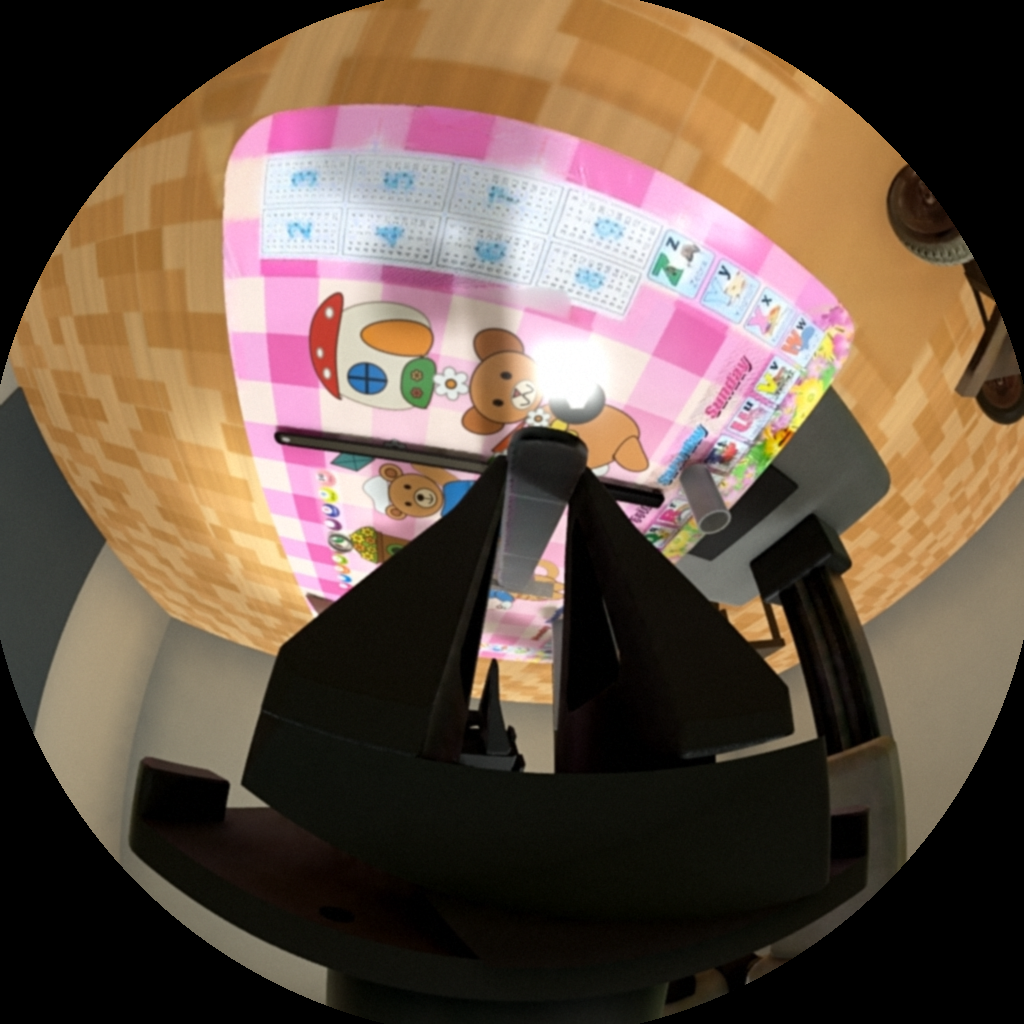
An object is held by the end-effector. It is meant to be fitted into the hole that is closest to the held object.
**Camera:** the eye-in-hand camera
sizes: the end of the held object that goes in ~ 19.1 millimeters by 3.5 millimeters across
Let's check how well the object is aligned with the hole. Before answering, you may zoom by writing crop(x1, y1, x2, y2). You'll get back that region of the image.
crop(480, 540, 580, 640)
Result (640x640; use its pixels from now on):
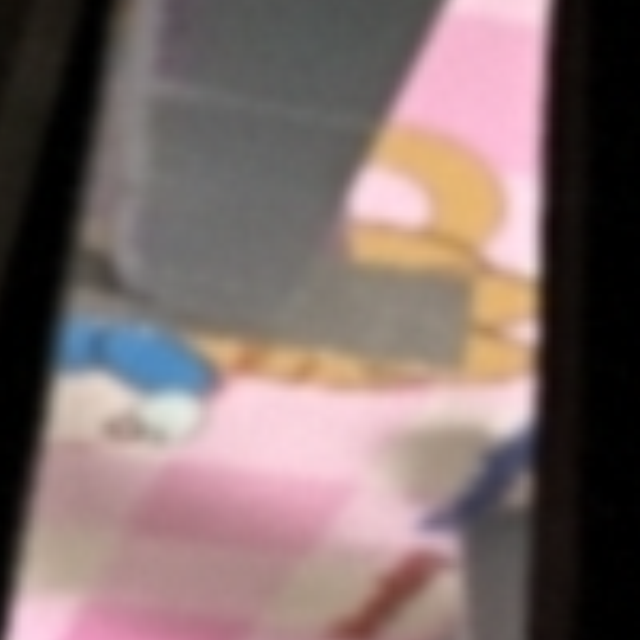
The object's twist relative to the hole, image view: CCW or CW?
CW
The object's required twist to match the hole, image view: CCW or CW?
CCW
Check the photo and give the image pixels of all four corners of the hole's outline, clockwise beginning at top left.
(72, 247), (249, 275), (244, 313), (66, 286)
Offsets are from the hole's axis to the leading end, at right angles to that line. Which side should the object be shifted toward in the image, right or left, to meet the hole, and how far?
Left, 4 mm
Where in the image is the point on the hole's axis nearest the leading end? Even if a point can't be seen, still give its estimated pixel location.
(161, 281)
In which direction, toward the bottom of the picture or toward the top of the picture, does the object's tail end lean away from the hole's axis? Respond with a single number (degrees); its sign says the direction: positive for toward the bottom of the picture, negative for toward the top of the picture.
-11
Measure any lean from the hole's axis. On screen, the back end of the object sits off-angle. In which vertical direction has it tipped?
Up
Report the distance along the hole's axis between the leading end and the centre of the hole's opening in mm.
Hard to tell from nearly end-on: about 0 to 24 mm. A look from the side would help.
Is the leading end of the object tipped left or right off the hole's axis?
Right
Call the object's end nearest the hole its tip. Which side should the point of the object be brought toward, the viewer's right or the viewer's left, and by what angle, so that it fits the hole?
The viewer's left, 9°
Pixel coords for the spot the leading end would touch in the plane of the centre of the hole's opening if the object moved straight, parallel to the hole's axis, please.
(196, 293)
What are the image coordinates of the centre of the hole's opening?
(158, 281)
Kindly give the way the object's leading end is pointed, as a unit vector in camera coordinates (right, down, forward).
[-0.05, 0.38, 0.92]
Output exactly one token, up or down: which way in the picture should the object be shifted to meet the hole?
up
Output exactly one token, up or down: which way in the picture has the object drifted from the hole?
down
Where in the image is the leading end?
(200, 293)
